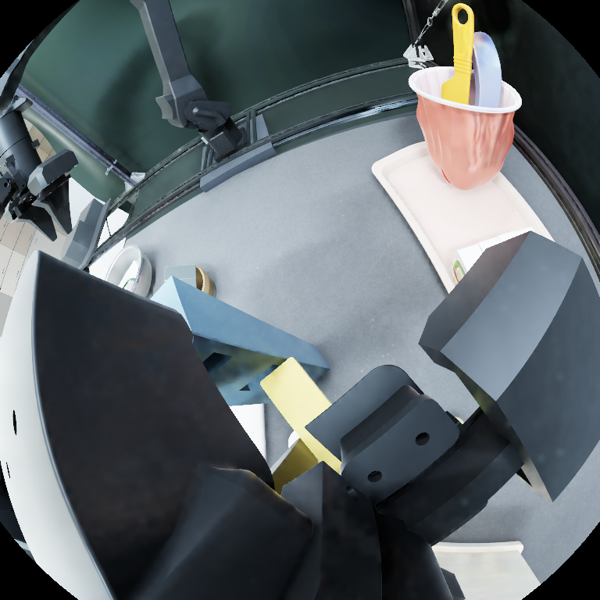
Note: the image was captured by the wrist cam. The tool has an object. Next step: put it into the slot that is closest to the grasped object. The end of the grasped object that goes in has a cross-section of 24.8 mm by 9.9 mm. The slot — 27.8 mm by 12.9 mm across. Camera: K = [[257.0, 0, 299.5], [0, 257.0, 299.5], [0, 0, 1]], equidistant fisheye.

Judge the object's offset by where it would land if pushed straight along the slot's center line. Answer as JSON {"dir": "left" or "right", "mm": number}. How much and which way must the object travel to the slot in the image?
{"dir": "left", "mm": 10.9}
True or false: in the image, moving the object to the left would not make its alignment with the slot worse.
True
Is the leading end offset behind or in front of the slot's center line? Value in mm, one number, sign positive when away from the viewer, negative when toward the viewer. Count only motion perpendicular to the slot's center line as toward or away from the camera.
-2.6
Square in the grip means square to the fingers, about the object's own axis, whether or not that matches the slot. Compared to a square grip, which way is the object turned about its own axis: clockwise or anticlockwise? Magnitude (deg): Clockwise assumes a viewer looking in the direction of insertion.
clockwise, 9.1°
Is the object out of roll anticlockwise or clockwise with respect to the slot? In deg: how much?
clockwise, 10.7°
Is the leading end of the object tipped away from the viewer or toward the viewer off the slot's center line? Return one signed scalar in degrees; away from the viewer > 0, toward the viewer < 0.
-1.5
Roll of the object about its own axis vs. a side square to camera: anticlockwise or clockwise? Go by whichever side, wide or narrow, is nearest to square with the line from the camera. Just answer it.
anticlockwise
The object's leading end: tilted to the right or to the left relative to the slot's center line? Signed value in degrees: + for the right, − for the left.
-5.1
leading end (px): (277, 370)
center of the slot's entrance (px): (261, 378)
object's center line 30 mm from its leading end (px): (308, 410)
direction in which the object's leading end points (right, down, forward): [-0.60, -0.68, 0.42]
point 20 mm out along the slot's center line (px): (277, 406)
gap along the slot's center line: 1.5 mm
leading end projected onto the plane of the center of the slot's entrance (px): (276, 368)
